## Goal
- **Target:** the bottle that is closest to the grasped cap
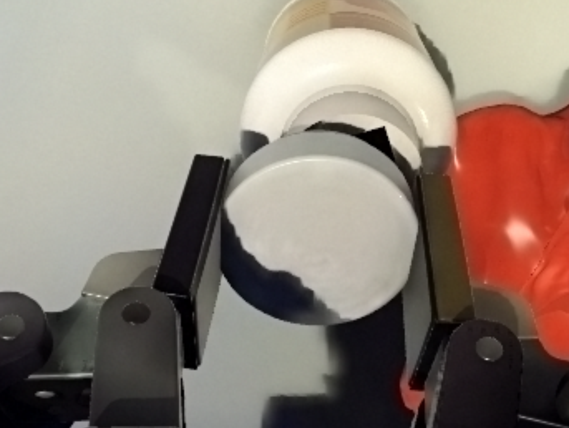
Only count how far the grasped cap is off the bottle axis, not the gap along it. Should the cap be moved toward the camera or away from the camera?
toward the camera

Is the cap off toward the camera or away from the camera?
away from the camera

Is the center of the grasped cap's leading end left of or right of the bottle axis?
left

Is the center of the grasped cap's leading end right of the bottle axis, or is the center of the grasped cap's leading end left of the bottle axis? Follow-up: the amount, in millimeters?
7.2 mm left

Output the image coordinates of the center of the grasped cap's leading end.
(318, 208)

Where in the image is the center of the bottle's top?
(351, 181)

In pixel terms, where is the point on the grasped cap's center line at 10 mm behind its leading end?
(317, 234)

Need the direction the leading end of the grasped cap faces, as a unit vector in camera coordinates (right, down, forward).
[0.13, -0.36, 0.92]

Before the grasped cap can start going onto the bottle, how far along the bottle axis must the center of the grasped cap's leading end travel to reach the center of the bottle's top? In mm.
6.1 mm

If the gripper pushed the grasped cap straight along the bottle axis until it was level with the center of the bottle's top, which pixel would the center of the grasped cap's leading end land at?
(318, 193)
